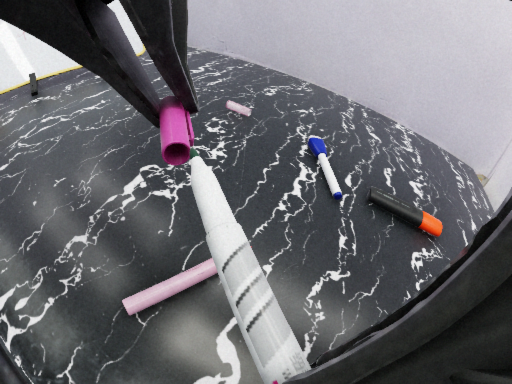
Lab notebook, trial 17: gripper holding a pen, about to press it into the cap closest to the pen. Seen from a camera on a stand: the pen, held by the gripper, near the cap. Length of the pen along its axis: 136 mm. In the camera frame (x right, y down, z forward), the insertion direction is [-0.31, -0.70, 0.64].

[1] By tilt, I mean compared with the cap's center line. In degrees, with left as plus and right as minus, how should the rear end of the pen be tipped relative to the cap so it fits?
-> +5°
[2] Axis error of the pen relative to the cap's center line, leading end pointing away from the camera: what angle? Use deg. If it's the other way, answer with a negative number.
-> -3
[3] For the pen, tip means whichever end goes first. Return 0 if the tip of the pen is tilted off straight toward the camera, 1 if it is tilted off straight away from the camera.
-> 0
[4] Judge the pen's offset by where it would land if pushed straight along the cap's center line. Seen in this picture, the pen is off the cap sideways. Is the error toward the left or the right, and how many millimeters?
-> Toward the right, 5.8 mm
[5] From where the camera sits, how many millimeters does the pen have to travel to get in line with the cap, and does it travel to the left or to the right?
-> 5.8 mm, to the left
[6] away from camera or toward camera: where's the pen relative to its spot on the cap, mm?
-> toward camera, 2.4 mm
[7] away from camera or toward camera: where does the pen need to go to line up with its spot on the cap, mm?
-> away from camera, 2.4 mm
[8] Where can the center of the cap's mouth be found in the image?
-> (176, 154)
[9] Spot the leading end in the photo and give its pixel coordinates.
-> (191, 148)
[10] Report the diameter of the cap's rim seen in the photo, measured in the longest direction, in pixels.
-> 25
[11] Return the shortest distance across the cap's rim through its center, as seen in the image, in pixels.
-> 20
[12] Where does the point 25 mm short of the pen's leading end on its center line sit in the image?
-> (211, 201)
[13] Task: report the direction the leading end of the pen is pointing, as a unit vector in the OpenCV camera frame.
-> [-0.39, -0.72, 0.58]
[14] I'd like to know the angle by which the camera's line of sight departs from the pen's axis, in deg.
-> 40
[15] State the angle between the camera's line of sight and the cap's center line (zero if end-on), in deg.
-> 37
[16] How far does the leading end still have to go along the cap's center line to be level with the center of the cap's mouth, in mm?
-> 1.7 mm
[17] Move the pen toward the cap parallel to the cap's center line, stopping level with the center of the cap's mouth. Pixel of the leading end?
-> (191, 145)
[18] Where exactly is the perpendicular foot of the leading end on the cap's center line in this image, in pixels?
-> (176, 156)
